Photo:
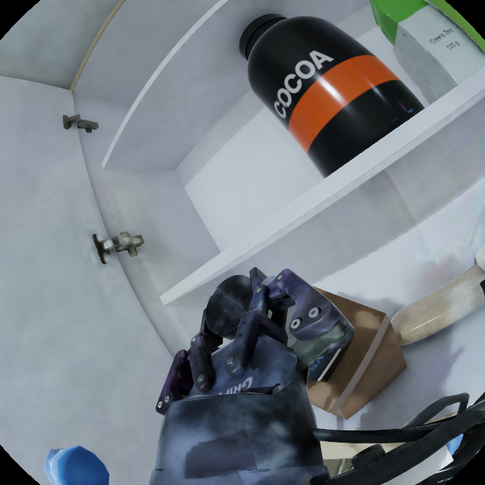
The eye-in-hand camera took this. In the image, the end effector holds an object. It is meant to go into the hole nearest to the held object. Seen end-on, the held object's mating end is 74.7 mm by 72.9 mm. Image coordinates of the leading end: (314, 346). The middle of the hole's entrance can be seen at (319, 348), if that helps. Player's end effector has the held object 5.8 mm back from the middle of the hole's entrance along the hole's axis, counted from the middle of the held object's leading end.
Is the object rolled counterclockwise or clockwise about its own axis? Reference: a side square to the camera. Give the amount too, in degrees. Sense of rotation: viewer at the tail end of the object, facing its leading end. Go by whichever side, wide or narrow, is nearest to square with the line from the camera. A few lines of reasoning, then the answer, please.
Across its leading end, its midline runs from (300, 368) to (328, 324)
Square to the camera, that would run from (301, 369) to (326, 323)
So it's rolled about 5° clockwise
=> 5° clockwise
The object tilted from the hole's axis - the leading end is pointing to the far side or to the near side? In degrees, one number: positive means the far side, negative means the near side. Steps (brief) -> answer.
If it were straight, the object would be seen about 27° from end-on
It's seen about 27° from end-on
Its tail end leans 27 - 27 = 0°
=> 0
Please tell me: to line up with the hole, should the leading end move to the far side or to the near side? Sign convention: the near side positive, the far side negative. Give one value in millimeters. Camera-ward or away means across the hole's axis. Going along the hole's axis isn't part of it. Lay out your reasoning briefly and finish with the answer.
Leading end at (314, 346), hole at (319, 348)
Gap along the axis ≈ 5.8 mm
Pushed straight in, it lands at (316, 347)
Its miss has a component of 2.7 px to the far side
Scale that way ≈ 0.63 px/mm
Offset = 2.7 / 0.63 = 4.3 mm
=> 4.3
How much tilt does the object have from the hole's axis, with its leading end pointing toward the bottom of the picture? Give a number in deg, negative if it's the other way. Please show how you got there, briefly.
Leading end at (314, 346)
50 mm back along its center line: (297, 338)
If it were straight, that would be at (296, 340)
The difference has a component of 2.5 px toward the top of the picture
At about 0.83 px/mm, that's 2.5 / 0.83 = 3.0 mm
Its tail end leans asin(3.0 / 50) = 3° that way, so its leading end points toward the bottom of the picture
=> 3
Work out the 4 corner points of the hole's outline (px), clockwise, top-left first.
(312, 315), (354, 335), (325, 384), (286, 357)
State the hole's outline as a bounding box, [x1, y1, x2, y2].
[286, 315, 354, 384]
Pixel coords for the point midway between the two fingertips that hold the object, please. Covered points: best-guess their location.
(235, 293)
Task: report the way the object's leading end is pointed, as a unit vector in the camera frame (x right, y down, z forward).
[0.65, 0.56, 0.52]
